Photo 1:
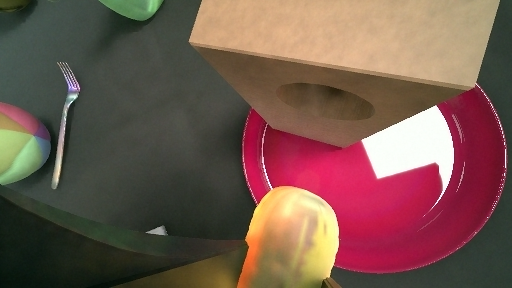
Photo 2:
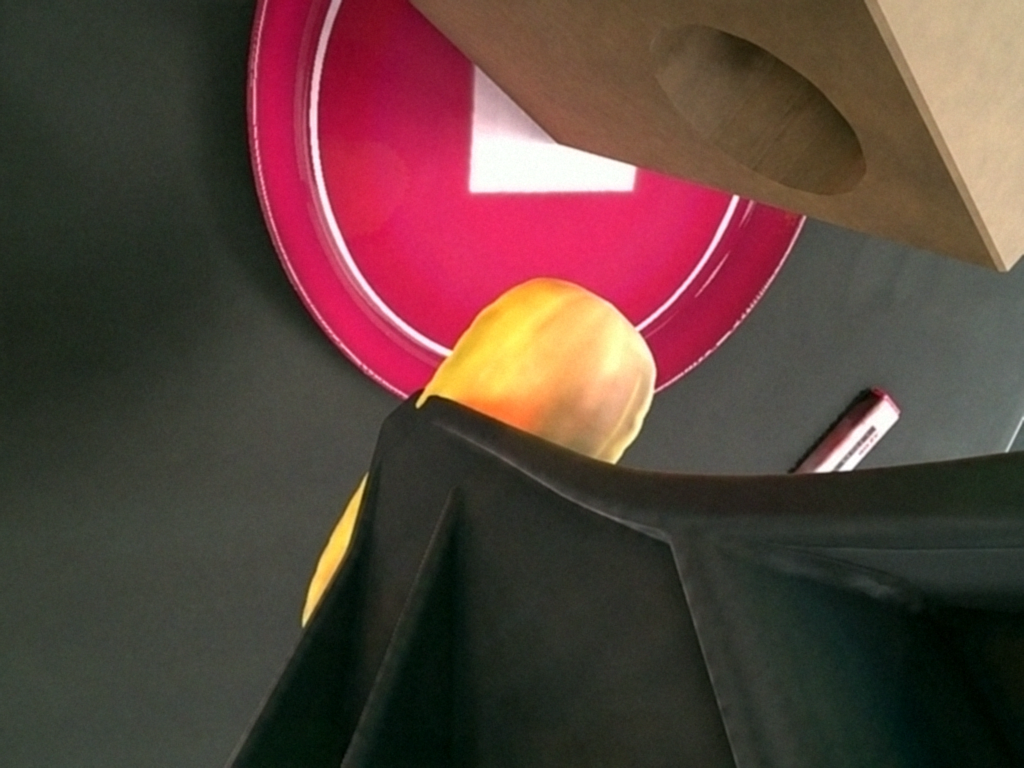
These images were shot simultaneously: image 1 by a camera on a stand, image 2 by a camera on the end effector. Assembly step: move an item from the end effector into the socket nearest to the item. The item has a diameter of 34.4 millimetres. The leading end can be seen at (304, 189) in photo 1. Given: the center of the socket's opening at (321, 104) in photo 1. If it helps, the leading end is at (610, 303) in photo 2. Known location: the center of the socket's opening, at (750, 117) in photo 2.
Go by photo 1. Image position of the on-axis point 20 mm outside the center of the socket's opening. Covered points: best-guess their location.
(306, 153)
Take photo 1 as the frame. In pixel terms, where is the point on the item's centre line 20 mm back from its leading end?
(290, 237)
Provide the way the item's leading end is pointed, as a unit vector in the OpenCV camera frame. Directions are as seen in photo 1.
[0.30, -0.95, 0.02]
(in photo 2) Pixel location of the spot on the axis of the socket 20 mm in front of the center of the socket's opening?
(665, 227)
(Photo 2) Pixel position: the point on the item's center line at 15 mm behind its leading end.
(556, 373)
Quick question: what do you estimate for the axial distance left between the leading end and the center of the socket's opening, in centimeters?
3.41 cm
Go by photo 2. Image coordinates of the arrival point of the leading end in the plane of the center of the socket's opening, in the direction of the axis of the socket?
(742, 130)
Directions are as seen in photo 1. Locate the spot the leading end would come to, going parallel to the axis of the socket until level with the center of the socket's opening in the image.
(329, 109)
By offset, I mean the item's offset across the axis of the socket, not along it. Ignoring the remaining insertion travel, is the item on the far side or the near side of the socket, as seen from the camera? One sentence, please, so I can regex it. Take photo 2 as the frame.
It is on the far side.
